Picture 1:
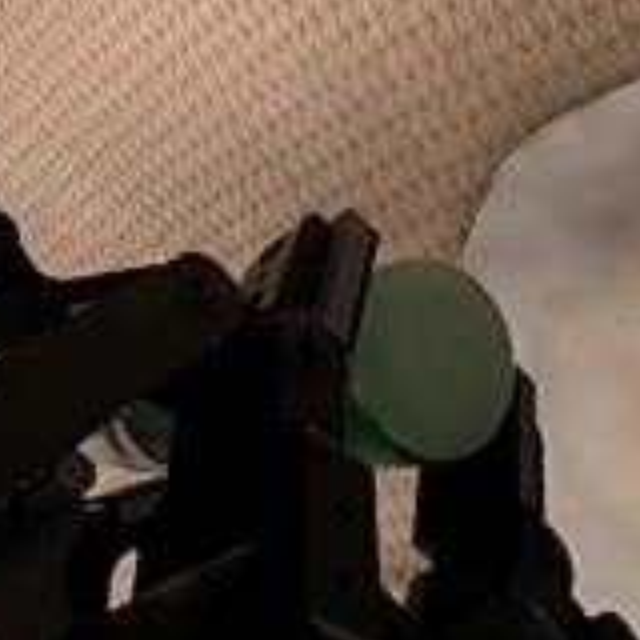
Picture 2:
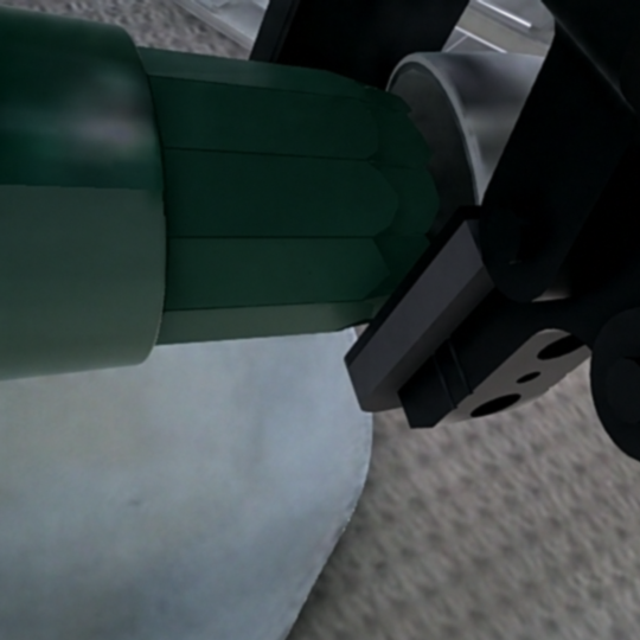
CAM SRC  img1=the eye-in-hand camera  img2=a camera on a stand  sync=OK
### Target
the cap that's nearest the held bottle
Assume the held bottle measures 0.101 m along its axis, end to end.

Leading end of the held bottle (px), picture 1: (187, 392)
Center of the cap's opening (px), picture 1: (173, 395)
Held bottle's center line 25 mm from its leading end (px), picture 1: (233, 386)
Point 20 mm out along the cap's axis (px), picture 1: (221, 384)
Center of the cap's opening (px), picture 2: (426, 200)
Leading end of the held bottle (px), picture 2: (386, 206)
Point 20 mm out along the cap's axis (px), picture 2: (277, 219)
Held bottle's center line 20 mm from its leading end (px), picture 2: (231, 202)
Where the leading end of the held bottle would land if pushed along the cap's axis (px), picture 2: (426, 201)
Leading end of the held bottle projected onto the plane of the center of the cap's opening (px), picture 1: (174, 395)

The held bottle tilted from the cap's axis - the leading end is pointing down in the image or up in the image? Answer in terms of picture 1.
Up

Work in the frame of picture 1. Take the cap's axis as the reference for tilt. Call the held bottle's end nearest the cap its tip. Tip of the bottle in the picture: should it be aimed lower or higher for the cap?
lower

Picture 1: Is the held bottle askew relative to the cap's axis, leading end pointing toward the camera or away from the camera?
Away

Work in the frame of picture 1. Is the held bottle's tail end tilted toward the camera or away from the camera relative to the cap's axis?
Toward
